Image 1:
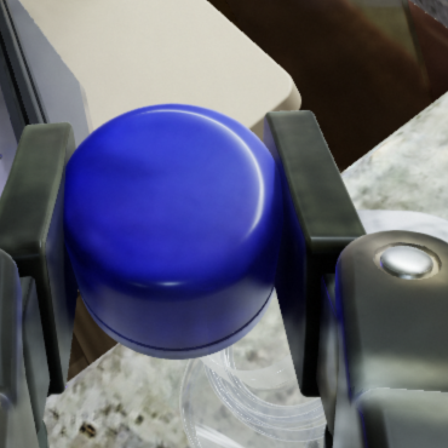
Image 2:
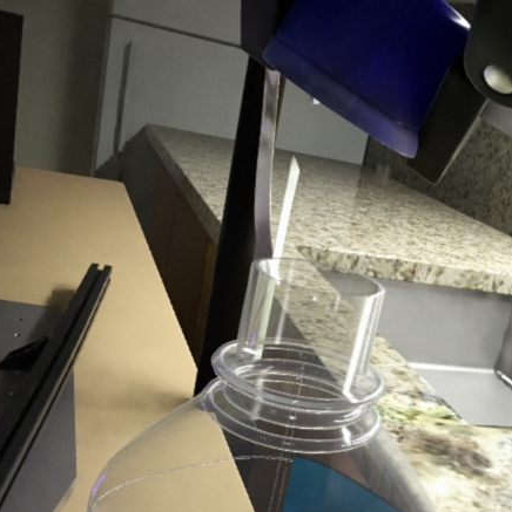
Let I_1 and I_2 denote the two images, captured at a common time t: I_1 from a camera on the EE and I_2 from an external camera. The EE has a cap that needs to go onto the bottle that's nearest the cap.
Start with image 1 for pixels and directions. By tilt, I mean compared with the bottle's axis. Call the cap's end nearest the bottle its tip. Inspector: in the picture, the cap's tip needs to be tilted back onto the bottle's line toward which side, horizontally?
Right
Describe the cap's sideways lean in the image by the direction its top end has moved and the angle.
Right, 21°
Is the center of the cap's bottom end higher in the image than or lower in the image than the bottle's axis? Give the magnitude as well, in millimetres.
lower, 2.3 mm
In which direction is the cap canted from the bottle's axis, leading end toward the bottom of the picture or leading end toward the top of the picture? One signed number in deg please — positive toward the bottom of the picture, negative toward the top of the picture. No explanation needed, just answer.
1
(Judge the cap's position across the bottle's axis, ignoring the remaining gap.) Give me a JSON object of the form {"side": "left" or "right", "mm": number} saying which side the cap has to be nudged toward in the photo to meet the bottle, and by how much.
{"side": "right", "mm": 1.7}
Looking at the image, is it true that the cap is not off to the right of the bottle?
Yes
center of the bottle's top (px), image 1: (248, 312)
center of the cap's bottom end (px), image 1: (175, 263)
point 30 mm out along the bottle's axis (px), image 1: (185, 249)
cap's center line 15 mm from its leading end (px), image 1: (170, 215)
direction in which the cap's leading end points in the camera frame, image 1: [0.15, 0.56, 0.82]
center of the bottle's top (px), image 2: (319, 276)
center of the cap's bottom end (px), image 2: (339, 108)
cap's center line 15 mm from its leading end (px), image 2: (386, 31)
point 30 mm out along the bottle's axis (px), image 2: (350, 114)
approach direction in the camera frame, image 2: [-0.22, 0.94, 0.27]
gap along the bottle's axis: 30.6 mm
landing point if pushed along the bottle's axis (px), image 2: (307, 276)
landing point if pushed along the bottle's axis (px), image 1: (241, 326)
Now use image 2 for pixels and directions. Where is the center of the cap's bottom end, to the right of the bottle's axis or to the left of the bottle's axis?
left
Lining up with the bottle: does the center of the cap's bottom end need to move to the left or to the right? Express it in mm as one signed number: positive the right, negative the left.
2.1
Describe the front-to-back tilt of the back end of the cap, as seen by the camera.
Leaning toward the camera
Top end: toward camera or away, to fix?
away
